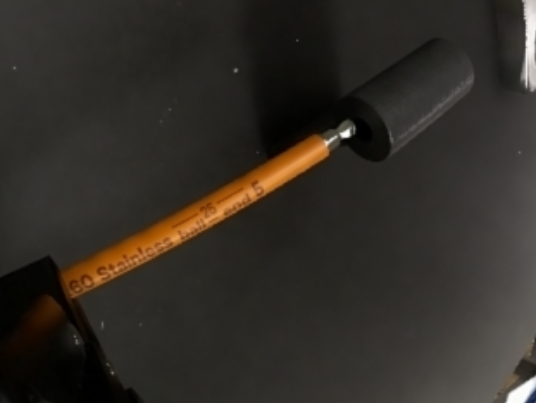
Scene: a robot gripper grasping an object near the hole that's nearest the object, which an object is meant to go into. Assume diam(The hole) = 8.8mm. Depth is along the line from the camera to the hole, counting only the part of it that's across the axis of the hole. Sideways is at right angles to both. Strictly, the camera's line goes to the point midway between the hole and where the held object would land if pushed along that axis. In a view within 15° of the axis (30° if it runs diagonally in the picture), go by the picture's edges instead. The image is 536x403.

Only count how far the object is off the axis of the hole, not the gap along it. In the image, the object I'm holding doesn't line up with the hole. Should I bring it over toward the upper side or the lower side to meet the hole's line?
lower
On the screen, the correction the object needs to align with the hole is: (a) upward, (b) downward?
(b) downward
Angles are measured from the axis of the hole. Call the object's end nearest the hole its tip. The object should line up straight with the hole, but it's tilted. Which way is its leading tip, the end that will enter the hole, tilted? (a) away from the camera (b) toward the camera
b
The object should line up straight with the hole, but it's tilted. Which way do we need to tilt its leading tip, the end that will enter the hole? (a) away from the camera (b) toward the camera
a
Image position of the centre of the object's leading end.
(351, 125)
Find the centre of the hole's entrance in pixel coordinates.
(361, 129)
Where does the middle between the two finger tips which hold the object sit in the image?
(29, 292)
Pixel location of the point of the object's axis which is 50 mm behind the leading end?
(209, 211)
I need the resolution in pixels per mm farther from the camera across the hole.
1.9
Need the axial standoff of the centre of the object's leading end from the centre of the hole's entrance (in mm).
2.7 mm
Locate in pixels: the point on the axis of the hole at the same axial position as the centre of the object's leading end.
(355, 134)
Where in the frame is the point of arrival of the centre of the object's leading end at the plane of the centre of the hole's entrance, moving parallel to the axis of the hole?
(358, 121)
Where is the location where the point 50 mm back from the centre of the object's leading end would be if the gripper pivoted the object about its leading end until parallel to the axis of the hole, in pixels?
(217, 211)
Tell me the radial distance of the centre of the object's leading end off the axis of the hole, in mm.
3.1 mm
